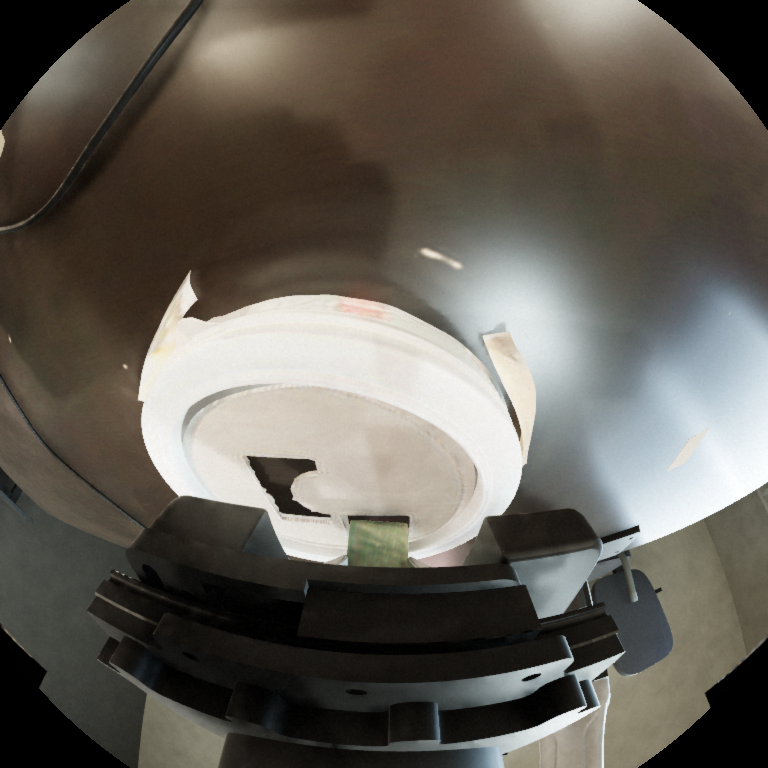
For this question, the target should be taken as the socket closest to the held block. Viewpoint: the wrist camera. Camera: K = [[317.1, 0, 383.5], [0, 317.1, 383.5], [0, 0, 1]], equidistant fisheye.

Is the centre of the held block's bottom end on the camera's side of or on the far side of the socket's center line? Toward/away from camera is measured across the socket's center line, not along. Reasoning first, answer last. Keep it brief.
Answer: Leading end at (377, 531), socket at (377, 529)
Gap along the axis ≈ 3.4 mm
Pushed straight in, it lands at (378, 526)
Its miss has a component of 2.7 px towards the camera
Scale that way ≈ 0.72 px/mm
Offset = 2.7 / 0.72 = 3.8 mm
Answer: Camera's side
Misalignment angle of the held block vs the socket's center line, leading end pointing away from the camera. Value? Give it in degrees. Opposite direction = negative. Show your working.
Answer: Leading end at (377, 531)
20 mm back along its center line: (376, 565)
If it were straight, that would be at (376, 565)
The difference has a component of 0.1 px towards the camera
At about 0.56 px/mm, that's 0.1 / 0.56 = 0.2 mm
Its tail end leans asin(0.2 / 20) = 1° that way, so its leading end points away from the camera
Answer: 1
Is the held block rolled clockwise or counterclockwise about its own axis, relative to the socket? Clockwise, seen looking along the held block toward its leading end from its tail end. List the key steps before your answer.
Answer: Across its leading end, its midline runs from (350, 530) to (404, 533)
Matched to the socket, that would run from (350, 531) to (405, 531)
So it's rolled about 7° clockwise
Answer: Clockwise
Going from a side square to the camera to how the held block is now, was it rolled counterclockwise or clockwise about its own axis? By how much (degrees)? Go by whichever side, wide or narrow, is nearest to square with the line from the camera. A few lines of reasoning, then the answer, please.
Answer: Across its leading end, its midline runs from (350, 530) to (404, 533)
Square to the camera, that would run from (350, 530) to (405, 532)
So it's rolled about 2° clockwise
Answer: Clockwise, 2°
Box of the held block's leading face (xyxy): [349, 518, 408, 542]
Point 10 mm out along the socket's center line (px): (376, 545)
